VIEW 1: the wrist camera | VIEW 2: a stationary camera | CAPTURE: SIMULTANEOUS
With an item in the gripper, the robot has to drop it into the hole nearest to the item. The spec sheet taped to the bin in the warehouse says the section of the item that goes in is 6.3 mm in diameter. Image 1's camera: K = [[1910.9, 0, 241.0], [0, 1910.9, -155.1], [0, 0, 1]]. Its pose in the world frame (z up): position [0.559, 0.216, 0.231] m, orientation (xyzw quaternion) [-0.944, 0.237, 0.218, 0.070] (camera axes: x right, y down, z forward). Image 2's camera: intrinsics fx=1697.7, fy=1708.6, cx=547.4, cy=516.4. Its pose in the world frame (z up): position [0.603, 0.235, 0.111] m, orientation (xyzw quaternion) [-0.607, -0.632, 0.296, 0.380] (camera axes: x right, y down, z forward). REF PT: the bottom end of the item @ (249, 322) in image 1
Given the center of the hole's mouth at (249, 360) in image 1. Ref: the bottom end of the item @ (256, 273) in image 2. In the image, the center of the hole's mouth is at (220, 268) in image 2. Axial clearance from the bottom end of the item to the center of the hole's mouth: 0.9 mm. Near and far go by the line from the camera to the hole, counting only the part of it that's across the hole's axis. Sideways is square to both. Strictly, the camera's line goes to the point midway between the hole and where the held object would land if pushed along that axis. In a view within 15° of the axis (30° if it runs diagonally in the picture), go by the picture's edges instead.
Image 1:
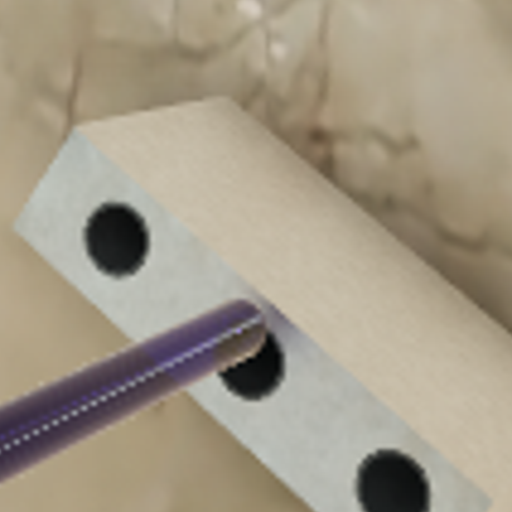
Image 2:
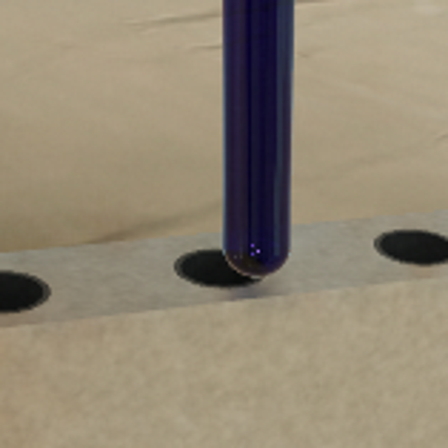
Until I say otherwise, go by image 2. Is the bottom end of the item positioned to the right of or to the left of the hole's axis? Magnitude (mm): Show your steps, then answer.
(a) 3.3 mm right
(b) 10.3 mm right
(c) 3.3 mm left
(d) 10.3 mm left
Leading end at (256, 273), hole at (220, 268)
Gap along the axis ≈ 0.9 mm
Pushed straight in, it lands at (255, 282)
Its miss has a component of 35.6 px right
Scale that way ≈ 10.65 px/mm
Offset = 35.6 / 10.65 = 3.3 mm
Answer: a
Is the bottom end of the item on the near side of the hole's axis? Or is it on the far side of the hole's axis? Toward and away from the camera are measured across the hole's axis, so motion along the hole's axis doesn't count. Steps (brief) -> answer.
Image 2: leading end at (256, 273), hole at (220, 268)
Image 1: leading end at (249, 322), hole at (249, 360)
Let g be the gap along the axis, d the offset away from image 2's camera, and s the offset to the right in image 2
s ≈ 3.3 mm
In image 2 it looks -0.4 mm out along the axis: 0.9 g + 0.43 d = -0.4
In image 1 it looks -1.7 mm out along the axis: 0.49 g + 0.87 d + 0.1 s = -1.7
Solving: g = 0.9 mm, d = -2.8 mm
Answer: near side
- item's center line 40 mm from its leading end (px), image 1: (63, 412)
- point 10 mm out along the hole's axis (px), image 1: (207, 380)
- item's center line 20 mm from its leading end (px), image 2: (258, 66)
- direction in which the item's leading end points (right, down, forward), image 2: [-0.10, 0.83, 0.55]
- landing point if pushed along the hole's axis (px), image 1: (253, 321)
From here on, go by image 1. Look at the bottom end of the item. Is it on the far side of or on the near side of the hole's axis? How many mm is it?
near side, 2.4 mm
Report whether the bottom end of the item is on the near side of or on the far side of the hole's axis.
near side
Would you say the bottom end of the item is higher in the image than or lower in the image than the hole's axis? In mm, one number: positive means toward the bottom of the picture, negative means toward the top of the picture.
-3.7
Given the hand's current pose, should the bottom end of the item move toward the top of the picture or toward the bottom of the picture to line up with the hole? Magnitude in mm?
down, 3.7 mm
